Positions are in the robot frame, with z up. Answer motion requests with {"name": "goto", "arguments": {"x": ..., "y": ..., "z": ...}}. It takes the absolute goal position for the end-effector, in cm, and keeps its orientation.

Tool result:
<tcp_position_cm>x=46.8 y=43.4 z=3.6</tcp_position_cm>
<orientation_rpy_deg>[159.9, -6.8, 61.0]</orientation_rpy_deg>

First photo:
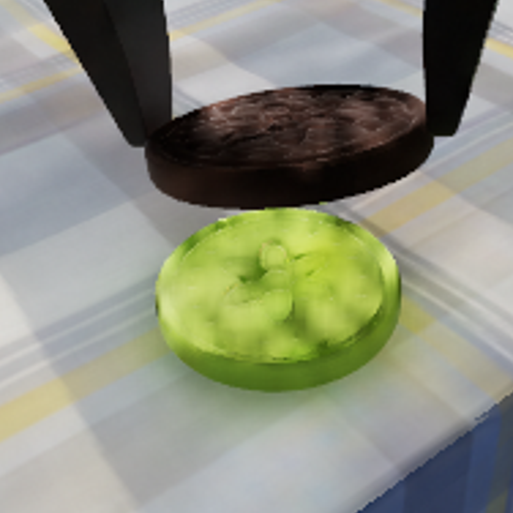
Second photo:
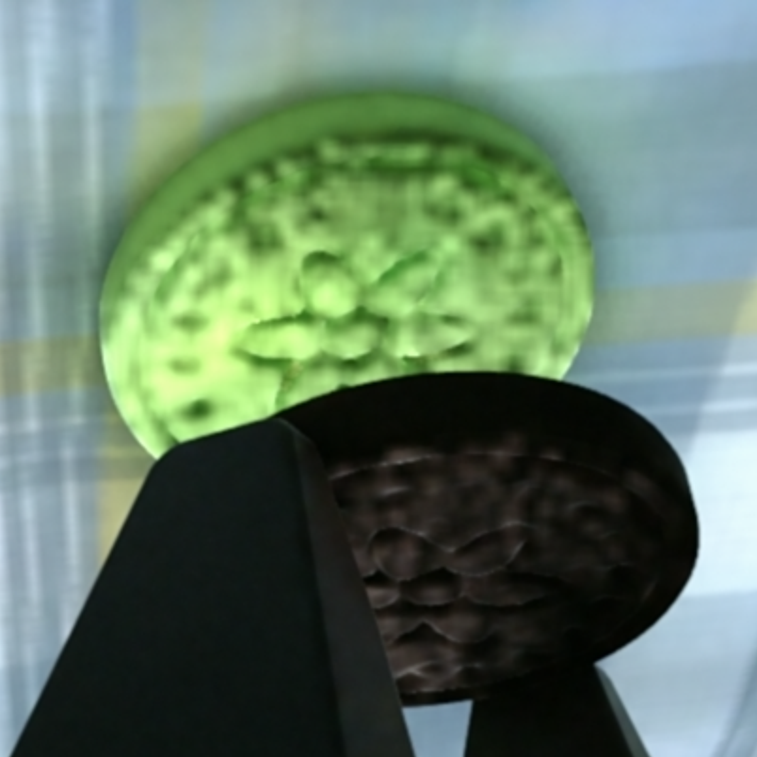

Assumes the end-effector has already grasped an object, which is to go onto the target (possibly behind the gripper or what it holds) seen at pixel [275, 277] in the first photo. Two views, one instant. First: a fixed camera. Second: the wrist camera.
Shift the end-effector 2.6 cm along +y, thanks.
{"name": "goto", "arguments": {"x": 46.8, "y": 46.0, "z": 3.6}}

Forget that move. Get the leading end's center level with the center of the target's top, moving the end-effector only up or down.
{"name": "goto", "arguments": {"x": 46.8, "y": 43.4, "z": 1.0}}
